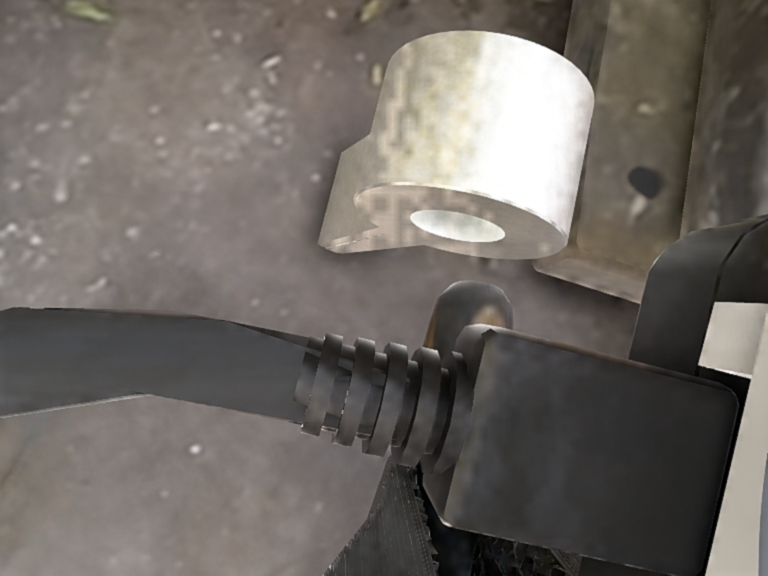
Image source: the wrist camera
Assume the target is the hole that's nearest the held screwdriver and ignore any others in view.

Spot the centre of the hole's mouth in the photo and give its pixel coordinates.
(456, 227)
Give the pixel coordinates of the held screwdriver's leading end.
(477, 288)
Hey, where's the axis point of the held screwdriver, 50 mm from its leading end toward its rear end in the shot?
(446, 474)
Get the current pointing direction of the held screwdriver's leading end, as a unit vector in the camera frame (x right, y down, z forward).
[0.21, -0.90, 0.39]
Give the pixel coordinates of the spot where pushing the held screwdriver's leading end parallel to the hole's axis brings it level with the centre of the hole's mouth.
(488, 237)
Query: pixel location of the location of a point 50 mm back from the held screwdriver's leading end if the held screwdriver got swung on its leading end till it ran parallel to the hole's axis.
(438, 472)
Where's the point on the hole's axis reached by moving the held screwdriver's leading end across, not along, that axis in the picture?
(445, 279)
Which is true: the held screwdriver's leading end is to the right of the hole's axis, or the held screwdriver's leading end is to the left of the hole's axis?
right
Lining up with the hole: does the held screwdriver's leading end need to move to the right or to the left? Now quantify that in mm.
left, 9 mm
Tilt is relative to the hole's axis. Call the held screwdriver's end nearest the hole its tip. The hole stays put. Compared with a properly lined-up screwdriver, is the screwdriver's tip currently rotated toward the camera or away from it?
The tip is rotated 14° away from the camera.
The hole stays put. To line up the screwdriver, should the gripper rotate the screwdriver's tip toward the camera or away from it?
Rotate the tip 14° toward the camera.
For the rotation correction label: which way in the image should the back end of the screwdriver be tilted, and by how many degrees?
Left, 2°
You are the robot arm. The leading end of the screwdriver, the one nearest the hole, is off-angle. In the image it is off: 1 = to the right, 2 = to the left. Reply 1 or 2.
2
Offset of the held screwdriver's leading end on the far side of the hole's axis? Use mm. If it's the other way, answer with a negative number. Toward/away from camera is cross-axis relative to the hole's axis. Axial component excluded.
4
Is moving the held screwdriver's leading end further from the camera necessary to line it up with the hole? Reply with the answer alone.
no
